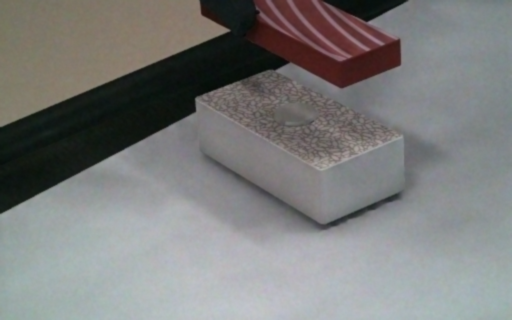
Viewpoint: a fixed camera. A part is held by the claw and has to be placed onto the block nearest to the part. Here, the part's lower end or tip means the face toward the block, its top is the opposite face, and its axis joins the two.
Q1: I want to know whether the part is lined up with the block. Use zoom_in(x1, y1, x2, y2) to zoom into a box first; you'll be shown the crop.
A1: zoom_in(170, 0, 460, 290)
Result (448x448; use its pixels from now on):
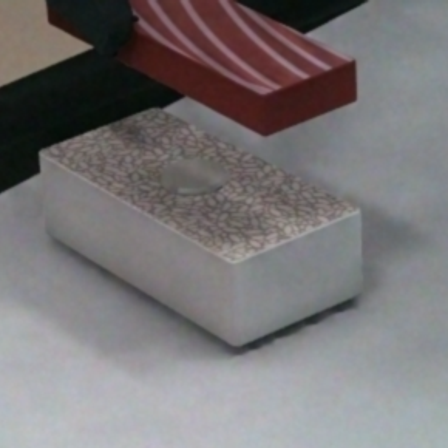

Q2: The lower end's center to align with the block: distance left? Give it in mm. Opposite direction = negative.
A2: 1.8

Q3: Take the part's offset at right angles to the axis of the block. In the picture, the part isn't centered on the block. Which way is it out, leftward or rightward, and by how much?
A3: Rightward, 1.8 mm

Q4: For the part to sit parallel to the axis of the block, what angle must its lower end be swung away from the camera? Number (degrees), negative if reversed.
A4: -1

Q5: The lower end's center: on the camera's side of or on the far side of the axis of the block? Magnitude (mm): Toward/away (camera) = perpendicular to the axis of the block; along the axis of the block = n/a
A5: Camera's side, 3.4 mm

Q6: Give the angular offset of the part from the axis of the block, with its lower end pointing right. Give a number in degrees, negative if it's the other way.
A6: 0
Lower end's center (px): (196, 61)
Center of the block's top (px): (193, 173)
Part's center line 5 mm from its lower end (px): (195, 39)
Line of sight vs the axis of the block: 63°
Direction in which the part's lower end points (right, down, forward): [0.06, 0.87, 0.49]
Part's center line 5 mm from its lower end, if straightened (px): (195, 39)
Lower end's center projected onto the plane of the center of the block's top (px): (202, 179)
